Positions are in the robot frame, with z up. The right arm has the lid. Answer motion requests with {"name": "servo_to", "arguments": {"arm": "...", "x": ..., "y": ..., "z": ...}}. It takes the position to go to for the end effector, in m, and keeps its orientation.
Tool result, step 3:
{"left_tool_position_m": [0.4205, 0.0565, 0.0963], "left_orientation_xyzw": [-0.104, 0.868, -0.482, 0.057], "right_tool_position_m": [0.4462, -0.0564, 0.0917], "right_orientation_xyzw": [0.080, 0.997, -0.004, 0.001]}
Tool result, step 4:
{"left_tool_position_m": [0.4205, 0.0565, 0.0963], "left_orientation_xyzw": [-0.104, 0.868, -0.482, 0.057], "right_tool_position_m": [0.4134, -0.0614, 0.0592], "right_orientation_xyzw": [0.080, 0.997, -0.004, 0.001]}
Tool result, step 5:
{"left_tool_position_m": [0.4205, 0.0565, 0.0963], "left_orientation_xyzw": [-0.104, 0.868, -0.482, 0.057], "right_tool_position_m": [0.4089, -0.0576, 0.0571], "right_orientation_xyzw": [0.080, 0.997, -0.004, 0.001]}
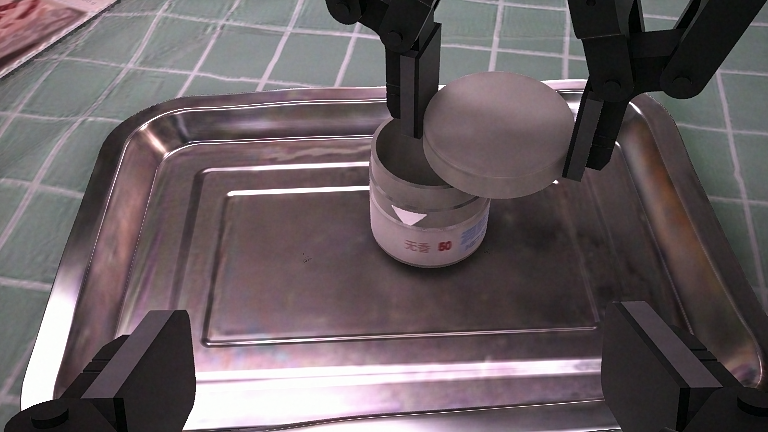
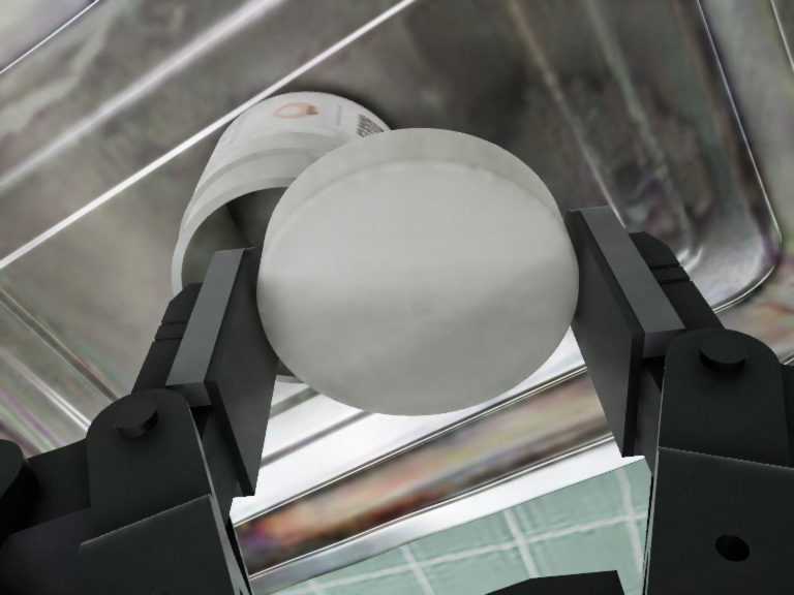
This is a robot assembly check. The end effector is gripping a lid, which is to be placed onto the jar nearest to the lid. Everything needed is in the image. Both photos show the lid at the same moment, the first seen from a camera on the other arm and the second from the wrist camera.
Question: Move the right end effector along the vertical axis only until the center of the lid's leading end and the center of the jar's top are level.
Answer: {"name": "servo_to", "arguments": {"arm": "right", "x": 0.4089, "y": -0.0576, "z": 0.0524}}
